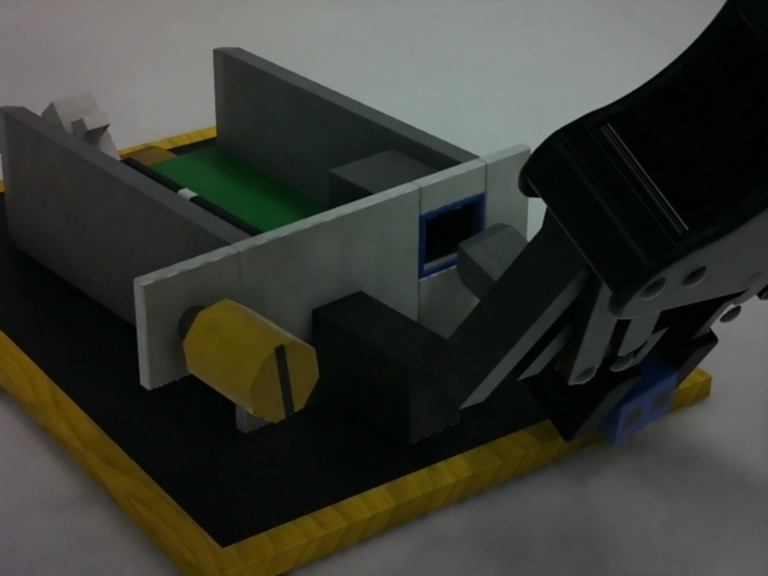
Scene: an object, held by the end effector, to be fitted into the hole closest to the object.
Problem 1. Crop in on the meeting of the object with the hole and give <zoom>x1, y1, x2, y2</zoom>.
<zoom>400, 170, 530, 300</zoom>
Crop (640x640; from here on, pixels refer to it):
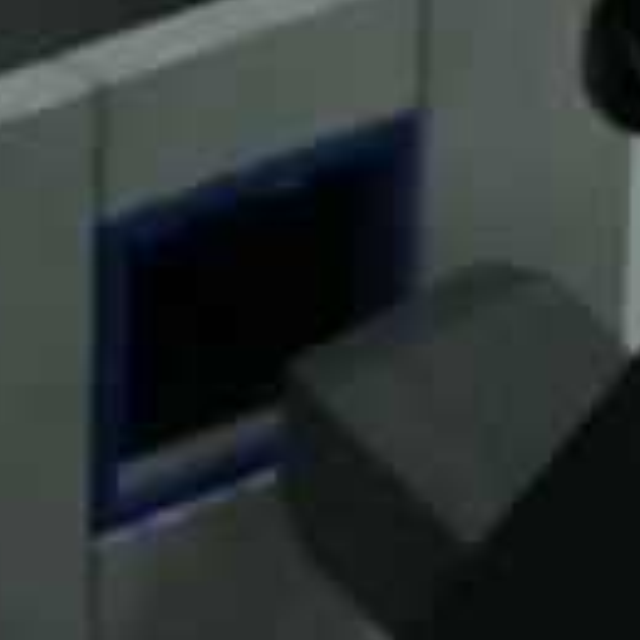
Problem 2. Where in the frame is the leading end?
(378, 367)
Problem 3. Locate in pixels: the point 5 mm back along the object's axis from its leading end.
(458, 444)
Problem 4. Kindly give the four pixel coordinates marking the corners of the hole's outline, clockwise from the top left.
(131, 251), (386, 156), (379, 393), (127, 492)
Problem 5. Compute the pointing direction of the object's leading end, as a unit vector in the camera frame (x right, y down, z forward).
[-0.60, -0.62, 0.52]
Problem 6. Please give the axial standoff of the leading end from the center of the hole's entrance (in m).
0.0040 m
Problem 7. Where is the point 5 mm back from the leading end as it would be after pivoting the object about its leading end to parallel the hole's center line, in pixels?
(465, 411)
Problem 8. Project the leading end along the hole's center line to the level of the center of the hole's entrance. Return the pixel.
(309, 332)
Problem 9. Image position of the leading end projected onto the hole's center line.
(326, 358)
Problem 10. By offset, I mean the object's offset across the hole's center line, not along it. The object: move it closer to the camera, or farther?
Closer
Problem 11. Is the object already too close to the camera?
No
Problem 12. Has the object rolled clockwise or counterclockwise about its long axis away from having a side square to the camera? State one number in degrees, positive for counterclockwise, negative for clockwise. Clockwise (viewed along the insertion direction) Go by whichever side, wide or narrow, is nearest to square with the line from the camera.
-32.1
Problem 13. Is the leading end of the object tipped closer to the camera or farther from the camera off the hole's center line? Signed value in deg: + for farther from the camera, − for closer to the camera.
-9.3
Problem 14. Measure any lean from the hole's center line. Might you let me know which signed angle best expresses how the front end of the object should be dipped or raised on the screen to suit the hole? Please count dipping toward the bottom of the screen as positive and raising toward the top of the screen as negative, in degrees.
+15.1°
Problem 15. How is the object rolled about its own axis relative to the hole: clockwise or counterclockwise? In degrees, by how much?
Counterclockwise, 12.1°
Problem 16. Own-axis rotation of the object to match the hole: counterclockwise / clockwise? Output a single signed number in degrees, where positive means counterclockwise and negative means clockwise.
-12.1
